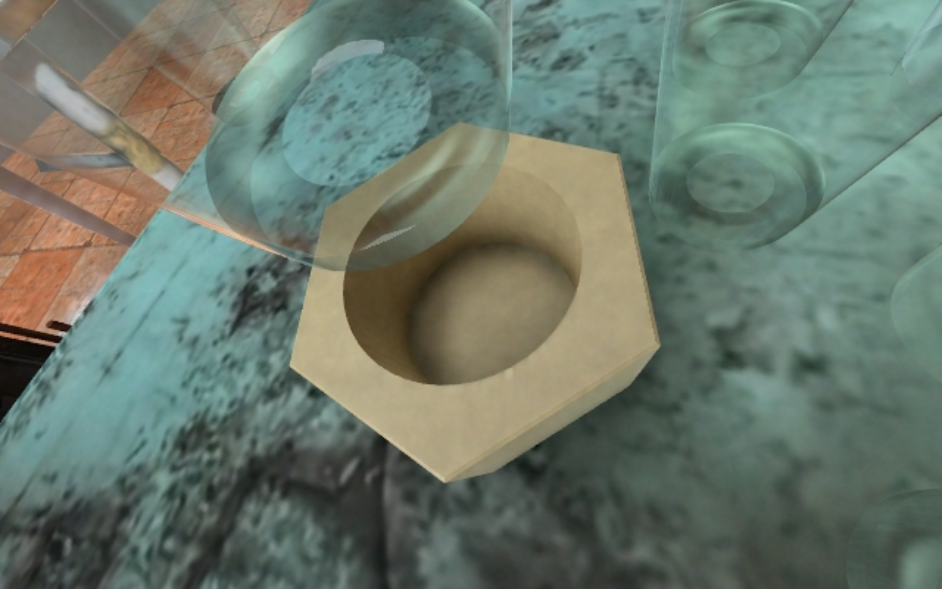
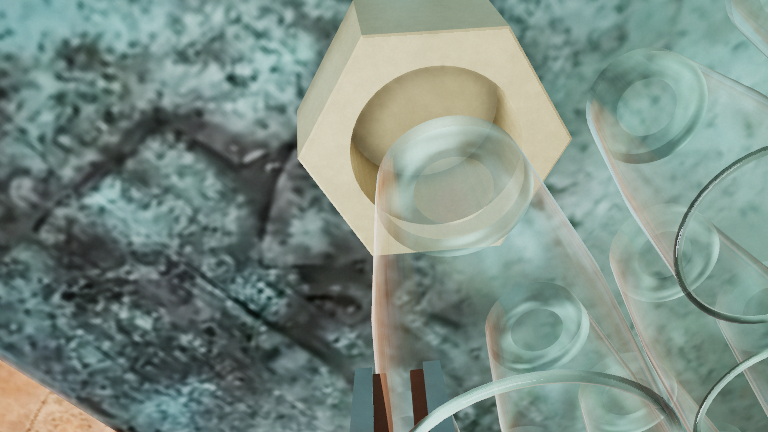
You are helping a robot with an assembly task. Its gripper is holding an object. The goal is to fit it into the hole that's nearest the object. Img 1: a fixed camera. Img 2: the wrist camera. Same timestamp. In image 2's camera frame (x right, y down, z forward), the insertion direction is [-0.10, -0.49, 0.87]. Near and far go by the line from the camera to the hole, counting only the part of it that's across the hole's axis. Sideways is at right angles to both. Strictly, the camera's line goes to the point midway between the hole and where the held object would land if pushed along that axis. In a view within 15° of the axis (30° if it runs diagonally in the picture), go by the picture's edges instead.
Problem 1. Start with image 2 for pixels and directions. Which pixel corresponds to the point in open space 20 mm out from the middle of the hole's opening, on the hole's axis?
(446, 175)

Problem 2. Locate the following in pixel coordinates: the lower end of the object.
(450, 180)

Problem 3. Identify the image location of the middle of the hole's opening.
(436, 149)

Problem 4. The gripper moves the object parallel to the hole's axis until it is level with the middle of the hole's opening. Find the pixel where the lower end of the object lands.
(434, 136)

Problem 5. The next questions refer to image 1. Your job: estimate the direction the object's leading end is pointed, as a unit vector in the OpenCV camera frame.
[0.20, 0.30, 0.93]

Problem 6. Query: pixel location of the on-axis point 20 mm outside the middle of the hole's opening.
(419, 207)

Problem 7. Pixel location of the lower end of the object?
(371, 142)

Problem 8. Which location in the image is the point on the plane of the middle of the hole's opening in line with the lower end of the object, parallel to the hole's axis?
(441, 247)

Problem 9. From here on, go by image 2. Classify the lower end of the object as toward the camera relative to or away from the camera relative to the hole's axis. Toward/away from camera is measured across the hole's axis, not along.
toward

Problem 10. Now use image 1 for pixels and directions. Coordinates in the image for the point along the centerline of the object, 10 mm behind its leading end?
(337, 91)

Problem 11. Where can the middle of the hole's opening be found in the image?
(452, 259)

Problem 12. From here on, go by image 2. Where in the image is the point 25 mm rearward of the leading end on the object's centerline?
(465, 230)

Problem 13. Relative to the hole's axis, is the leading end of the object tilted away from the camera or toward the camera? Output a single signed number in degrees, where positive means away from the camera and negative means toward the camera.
-7

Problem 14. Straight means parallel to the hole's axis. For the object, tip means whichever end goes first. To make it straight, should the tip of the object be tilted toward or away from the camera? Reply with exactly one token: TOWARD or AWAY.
AWAY

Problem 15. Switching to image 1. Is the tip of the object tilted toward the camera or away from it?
away

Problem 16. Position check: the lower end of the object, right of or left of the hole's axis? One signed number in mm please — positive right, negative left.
-1
